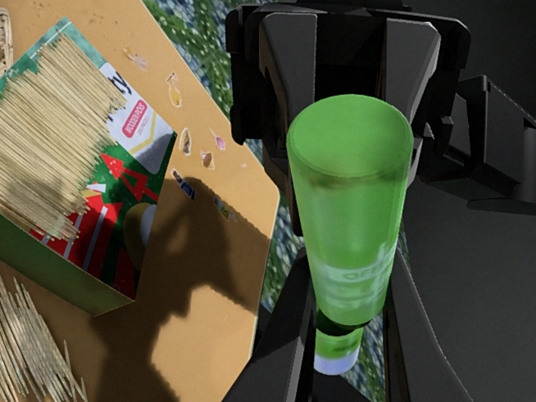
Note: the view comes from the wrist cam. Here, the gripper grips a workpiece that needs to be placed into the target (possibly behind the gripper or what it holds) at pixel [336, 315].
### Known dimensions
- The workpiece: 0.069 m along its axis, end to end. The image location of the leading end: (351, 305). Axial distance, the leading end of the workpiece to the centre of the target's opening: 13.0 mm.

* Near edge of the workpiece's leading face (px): (348, 329)
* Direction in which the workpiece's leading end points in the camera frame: [0.02, 0.57, 0.82]
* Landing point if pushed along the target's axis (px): (347, 330)
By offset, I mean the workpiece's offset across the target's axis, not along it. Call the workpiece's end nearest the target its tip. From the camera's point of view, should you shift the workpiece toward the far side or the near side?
The far side
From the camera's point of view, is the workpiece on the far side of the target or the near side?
The near side
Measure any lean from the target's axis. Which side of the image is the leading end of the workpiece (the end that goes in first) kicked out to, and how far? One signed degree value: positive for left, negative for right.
-4°
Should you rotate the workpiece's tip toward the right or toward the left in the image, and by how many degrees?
Toward the left, 4°
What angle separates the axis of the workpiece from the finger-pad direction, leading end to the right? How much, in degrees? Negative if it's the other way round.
0
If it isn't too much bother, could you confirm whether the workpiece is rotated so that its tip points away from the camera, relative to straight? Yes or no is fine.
Yes
